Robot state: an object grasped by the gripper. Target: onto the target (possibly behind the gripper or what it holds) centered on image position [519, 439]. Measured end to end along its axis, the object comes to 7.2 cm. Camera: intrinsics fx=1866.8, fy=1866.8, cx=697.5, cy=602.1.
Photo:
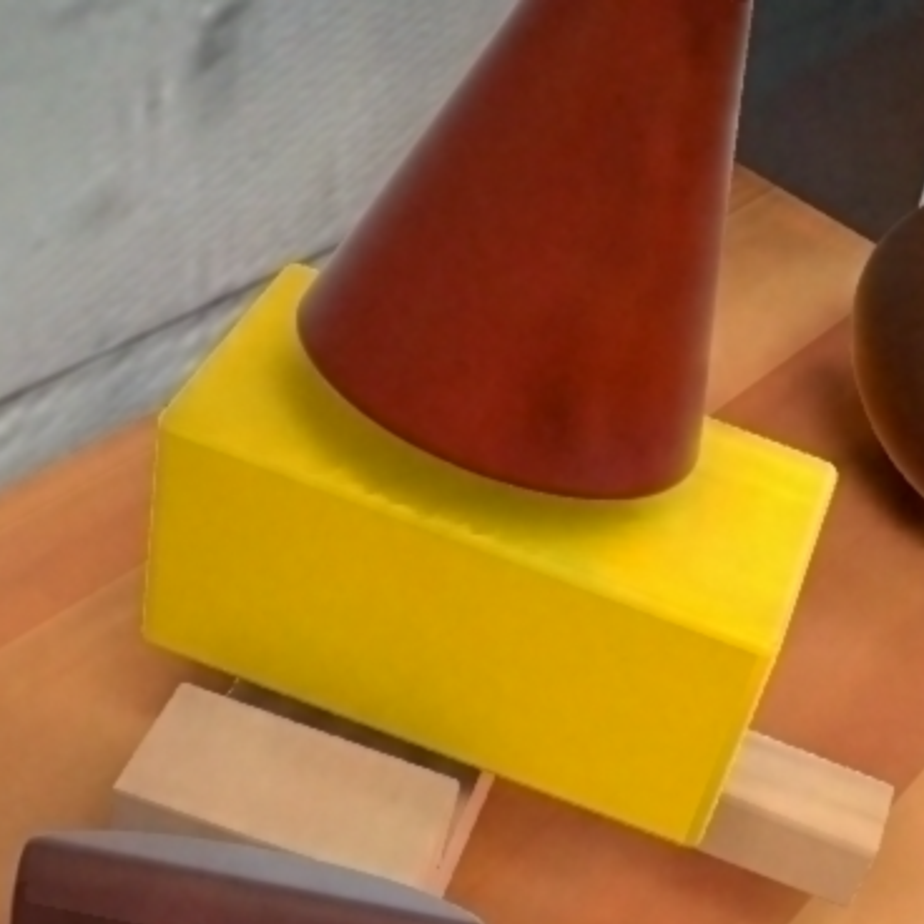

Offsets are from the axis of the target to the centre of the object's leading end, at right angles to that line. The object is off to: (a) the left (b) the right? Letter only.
a

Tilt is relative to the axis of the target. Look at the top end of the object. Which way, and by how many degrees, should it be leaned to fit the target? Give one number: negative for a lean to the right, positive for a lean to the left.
+7°

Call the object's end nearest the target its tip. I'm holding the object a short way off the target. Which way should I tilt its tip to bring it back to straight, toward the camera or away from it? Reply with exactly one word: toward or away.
away

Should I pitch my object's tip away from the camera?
Yes.
